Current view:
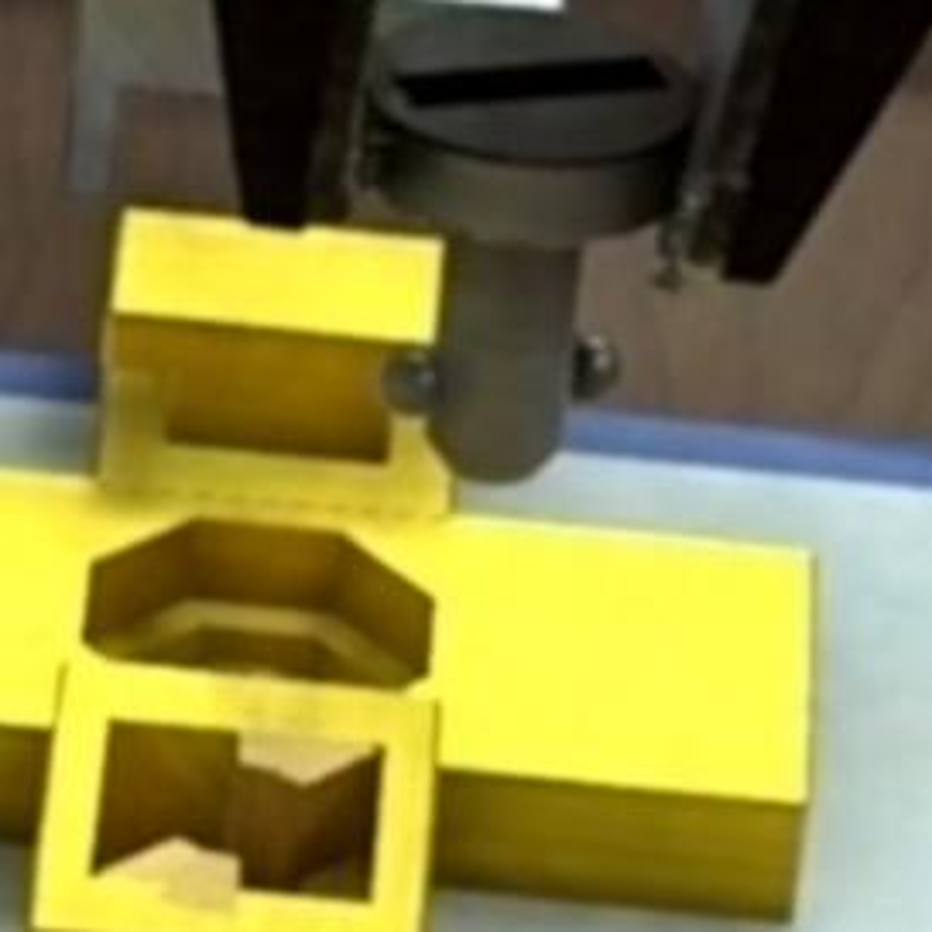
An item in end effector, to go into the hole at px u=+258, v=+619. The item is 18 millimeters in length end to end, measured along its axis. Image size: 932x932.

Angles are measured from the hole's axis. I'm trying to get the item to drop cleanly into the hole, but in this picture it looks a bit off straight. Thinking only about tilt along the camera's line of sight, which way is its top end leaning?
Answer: Away from the camera
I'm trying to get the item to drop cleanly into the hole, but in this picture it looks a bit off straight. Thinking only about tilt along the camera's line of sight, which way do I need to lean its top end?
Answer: Toward the camera
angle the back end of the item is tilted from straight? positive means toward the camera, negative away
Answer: -4.0°
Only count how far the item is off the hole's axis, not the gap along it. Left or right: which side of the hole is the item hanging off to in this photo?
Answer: right
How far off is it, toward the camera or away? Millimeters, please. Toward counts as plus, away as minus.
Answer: +1.4 mm
